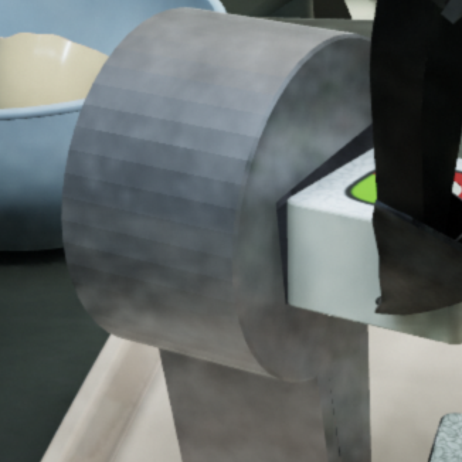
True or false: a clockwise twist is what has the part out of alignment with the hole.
True
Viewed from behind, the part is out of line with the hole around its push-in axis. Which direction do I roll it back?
Counterclockwise
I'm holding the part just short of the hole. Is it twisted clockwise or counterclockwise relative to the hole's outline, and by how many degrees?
Clockwise, 7 degrees.
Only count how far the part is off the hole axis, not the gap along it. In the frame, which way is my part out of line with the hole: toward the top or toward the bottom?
bottom
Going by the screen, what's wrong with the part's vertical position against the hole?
It's low
